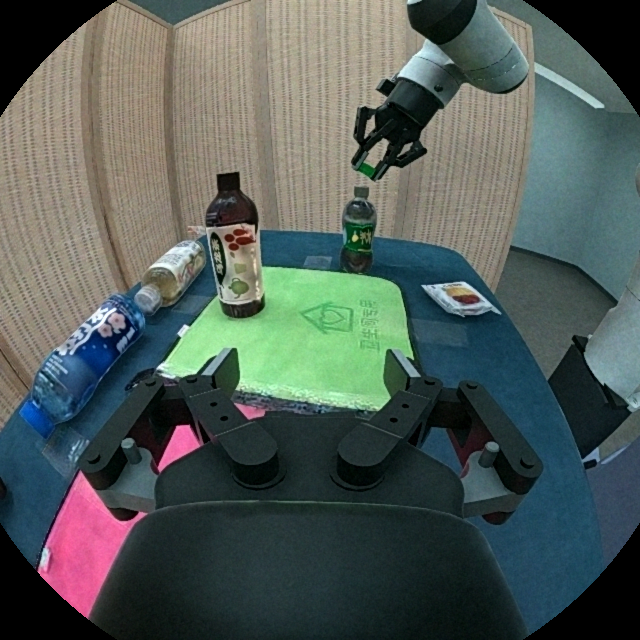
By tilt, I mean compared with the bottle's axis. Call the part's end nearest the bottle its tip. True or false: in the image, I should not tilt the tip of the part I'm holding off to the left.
True
